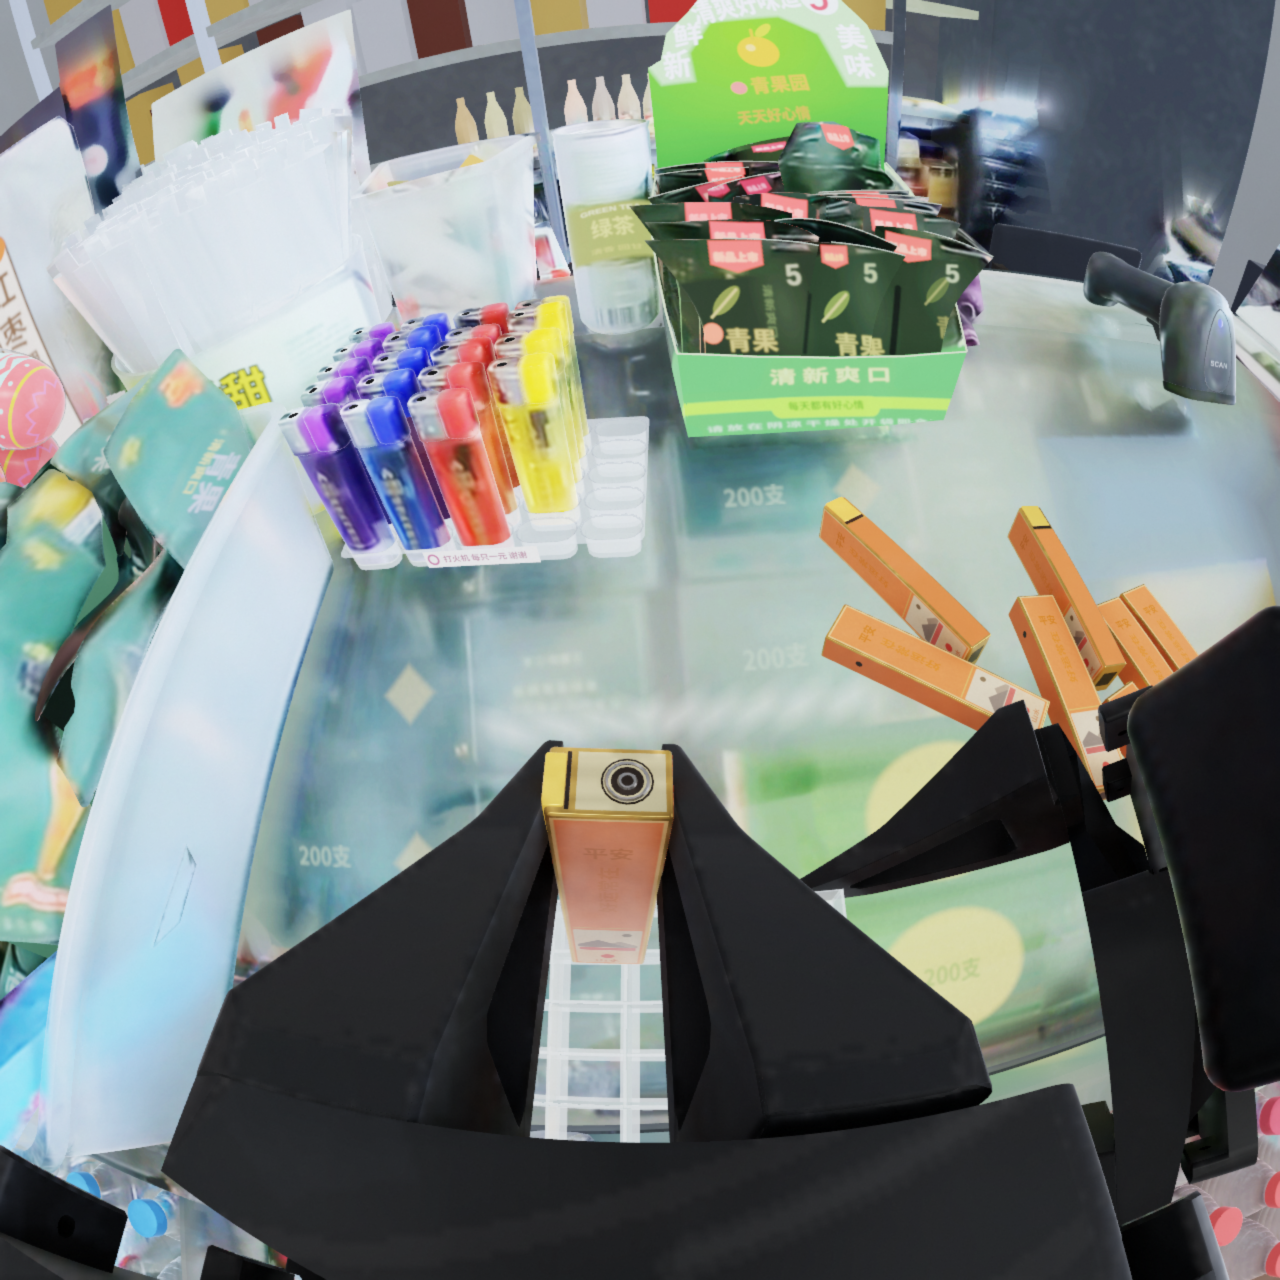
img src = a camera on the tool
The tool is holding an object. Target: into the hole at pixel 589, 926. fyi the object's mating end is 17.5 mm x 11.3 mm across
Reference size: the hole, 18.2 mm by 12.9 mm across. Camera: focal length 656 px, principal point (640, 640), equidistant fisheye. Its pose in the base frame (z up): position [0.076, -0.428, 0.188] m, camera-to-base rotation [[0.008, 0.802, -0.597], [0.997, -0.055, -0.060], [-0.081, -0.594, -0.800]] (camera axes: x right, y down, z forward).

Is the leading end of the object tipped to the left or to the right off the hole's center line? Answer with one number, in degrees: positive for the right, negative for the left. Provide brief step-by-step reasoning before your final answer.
Leading end at (608, 942)
50 mm back along its center line: (608, 867)
If it were straight, that would be at (572, 892)
The difference has a component of 35.1 px to the right
At about 5.63 px/mm, that's 35.1 / 5.63 = 6.2 mm
Its upper end leans asin(6.2 / 50) = 7° that way, so its leading end points to the left
=> -7
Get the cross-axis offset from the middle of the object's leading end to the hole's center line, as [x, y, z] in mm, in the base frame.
[-6.6, -6.6, 0.0]
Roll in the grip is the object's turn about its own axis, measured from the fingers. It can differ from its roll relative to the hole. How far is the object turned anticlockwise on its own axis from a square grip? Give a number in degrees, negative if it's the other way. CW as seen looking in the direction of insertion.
1
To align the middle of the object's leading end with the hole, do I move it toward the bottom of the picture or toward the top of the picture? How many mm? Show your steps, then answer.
Leading end at (608, 942), hole at (589, 926)
Gap along the axis ≈ 11.7 mm
Pushed straight in, it lands at (613, 950)
Its miss has a component of 23.9 px toward the bottom of the picture
Scale that way ≈ 3.63 px/mm
Offset = 23.9 / 3.63 = 6.6 mm
=> 6.6 mm up
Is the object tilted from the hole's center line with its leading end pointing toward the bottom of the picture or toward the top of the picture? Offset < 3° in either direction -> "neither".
down
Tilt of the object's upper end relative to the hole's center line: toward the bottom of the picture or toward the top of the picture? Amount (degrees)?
6° up
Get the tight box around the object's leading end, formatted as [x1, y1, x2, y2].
[571, 920, 644, 965]
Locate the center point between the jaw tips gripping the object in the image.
(611, 768)
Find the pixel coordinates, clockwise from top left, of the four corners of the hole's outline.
(556, 903), (623, 902), (623, 949), (554, 949)
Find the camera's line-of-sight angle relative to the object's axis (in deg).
16
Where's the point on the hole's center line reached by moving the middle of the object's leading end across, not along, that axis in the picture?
(582, 917)
